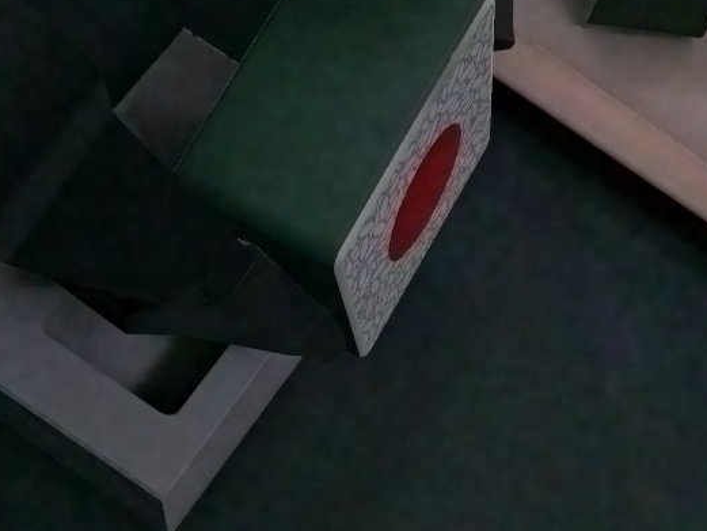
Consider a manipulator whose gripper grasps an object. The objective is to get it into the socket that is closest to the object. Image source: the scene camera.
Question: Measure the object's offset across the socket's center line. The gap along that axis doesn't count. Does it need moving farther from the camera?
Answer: No.

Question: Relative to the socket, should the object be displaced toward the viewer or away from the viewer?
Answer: Toward the viewer

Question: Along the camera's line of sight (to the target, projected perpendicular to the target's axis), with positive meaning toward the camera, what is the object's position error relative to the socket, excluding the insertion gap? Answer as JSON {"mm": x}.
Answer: {"mm": -8}

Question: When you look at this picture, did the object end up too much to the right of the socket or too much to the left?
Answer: right

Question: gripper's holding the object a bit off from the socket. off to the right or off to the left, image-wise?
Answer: to the right

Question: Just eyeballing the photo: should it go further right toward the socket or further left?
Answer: It should go further left.

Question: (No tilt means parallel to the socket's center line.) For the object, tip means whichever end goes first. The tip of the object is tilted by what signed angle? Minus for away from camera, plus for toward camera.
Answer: -4°

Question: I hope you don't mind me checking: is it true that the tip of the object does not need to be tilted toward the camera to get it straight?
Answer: No

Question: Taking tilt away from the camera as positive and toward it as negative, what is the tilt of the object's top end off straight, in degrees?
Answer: -4°

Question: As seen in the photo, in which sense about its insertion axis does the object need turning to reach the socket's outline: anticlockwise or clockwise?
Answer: clockwise

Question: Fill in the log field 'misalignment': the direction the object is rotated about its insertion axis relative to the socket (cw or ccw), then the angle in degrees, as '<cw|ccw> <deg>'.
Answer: ccw 4

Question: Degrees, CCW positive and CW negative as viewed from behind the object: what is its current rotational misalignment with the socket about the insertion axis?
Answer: 4°

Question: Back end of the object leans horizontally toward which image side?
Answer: Left

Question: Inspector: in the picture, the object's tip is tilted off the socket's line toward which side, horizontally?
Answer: Right

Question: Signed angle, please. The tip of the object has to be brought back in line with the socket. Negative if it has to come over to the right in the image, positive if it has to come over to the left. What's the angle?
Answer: 12°

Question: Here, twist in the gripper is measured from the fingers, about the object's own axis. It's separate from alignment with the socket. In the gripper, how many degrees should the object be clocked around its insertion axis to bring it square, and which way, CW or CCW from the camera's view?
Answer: 3° CW

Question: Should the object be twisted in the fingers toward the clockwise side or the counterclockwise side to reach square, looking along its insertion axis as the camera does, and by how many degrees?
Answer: the clockwise side, 3 degrees

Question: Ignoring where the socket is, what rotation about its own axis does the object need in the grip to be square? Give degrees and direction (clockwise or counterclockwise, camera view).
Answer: 3° clockwise
